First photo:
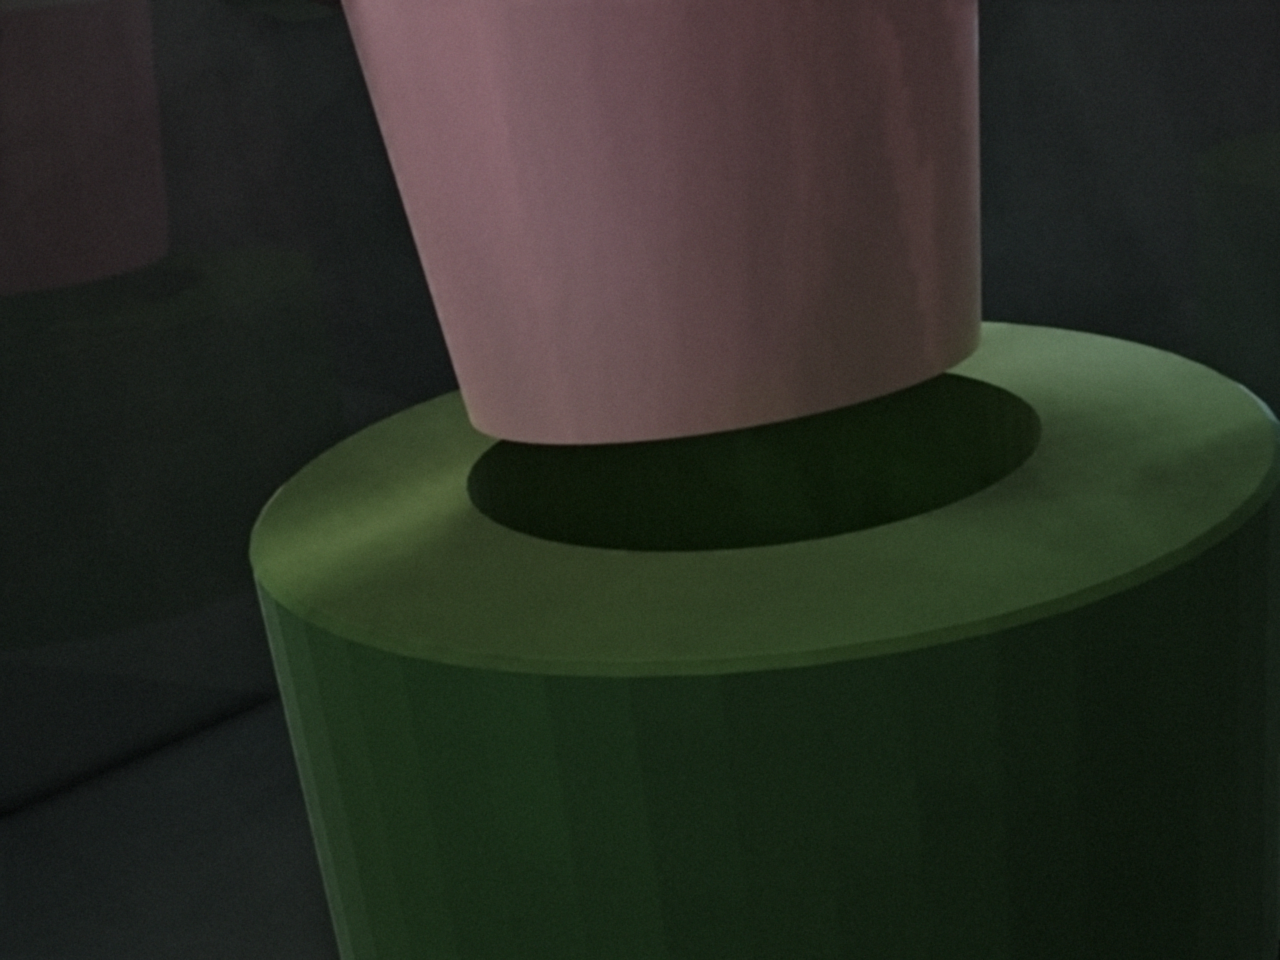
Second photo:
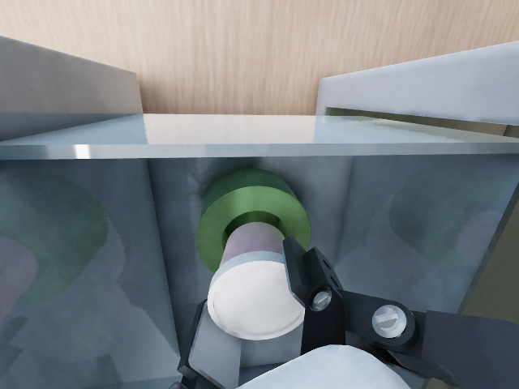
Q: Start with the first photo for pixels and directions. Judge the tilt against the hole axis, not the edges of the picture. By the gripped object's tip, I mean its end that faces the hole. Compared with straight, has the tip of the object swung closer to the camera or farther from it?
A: closer
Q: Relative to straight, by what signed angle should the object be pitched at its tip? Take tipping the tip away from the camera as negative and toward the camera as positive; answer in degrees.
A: -3.7°
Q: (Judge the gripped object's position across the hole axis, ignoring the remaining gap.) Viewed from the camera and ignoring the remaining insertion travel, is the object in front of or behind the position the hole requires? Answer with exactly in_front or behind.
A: in_front
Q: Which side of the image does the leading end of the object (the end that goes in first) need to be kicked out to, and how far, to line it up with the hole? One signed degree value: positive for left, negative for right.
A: 2.6°
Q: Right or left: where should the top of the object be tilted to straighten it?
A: right
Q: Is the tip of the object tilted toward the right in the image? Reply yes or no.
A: yes
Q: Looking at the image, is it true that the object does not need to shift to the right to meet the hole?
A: No
